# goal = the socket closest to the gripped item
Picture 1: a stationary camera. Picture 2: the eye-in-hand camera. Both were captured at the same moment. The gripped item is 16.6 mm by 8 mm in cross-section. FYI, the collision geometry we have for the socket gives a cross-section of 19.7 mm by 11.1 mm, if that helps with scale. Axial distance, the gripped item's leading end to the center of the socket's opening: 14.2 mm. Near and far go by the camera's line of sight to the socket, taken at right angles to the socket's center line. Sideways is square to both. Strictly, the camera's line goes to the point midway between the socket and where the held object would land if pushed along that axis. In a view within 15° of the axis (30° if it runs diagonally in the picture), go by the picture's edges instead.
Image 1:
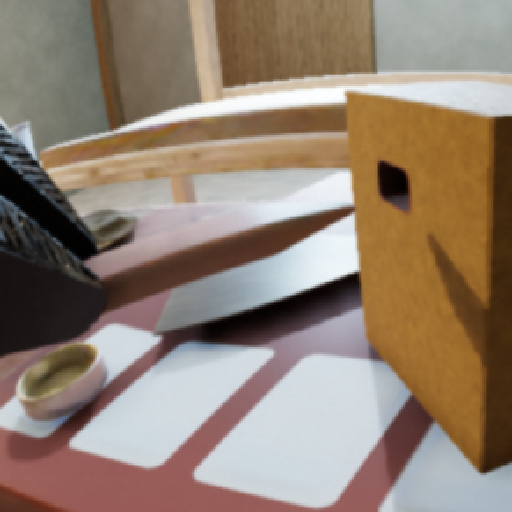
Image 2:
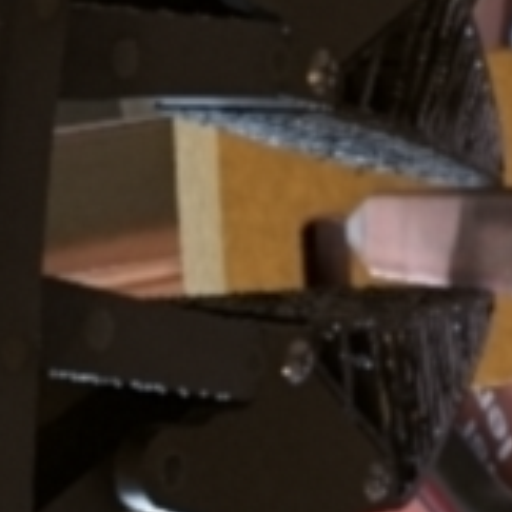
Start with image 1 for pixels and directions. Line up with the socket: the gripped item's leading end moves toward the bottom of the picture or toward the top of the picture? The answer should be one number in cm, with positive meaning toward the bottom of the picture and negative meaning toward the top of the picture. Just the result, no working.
-0.3
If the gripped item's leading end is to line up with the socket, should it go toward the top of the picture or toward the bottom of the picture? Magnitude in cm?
0.3 cm up
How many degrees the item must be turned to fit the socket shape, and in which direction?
5° counterclockwise
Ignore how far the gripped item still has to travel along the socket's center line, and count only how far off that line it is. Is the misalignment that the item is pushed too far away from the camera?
No
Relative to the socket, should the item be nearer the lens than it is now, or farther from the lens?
Farther
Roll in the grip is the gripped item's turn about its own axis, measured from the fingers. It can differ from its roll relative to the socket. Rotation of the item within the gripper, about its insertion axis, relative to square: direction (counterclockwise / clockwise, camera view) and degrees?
counterclockwise, 4°
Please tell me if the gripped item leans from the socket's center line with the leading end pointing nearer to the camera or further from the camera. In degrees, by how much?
5 degrees further
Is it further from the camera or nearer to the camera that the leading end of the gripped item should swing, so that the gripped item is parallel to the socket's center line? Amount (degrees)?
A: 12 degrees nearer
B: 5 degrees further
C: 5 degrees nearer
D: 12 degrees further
C
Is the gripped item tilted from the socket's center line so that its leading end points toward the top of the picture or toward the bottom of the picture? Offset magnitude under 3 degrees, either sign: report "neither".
neither
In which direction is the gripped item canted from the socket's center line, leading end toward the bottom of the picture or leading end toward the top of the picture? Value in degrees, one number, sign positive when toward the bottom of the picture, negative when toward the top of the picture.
-1
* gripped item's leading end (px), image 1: (353, 206)
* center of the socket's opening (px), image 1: (393, 185)
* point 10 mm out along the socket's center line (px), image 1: (356, 192)
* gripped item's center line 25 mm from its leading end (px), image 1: (252, 232)
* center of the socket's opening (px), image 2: (326, 263)
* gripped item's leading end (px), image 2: (349, 229)
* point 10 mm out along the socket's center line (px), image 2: (341, 269)
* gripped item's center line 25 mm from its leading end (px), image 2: (391, 232)
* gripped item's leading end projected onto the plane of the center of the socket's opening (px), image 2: (328, 222)
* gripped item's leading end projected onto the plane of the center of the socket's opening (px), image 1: (407, 196)
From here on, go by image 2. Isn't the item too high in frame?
Yes
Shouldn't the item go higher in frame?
No
